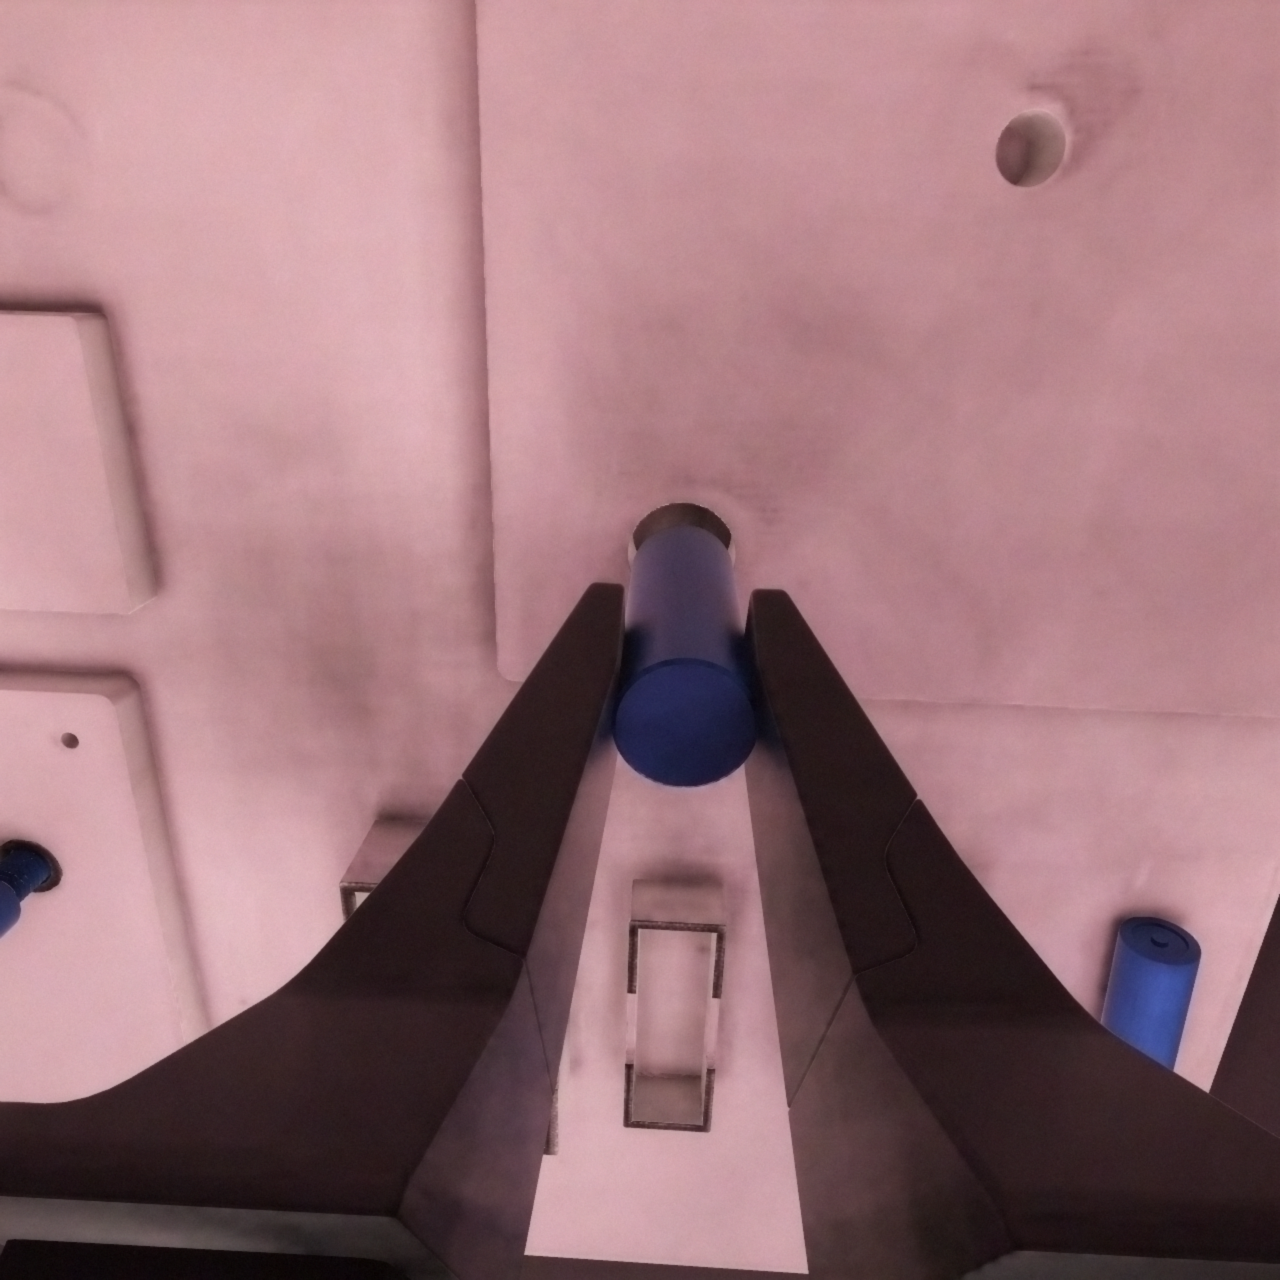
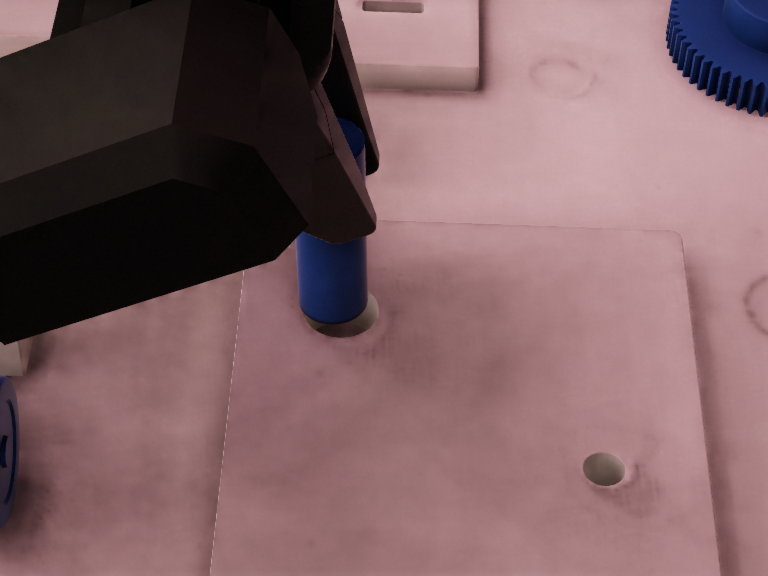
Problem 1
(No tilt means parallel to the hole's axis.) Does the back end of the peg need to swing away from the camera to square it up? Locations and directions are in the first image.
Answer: No
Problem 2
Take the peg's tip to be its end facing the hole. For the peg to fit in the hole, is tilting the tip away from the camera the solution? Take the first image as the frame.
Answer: Yes
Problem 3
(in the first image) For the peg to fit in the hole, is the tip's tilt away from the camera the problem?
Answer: No
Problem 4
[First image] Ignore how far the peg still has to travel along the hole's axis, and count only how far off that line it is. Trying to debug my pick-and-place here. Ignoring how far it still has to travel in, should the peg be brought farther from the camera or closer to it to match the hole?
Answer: Closer
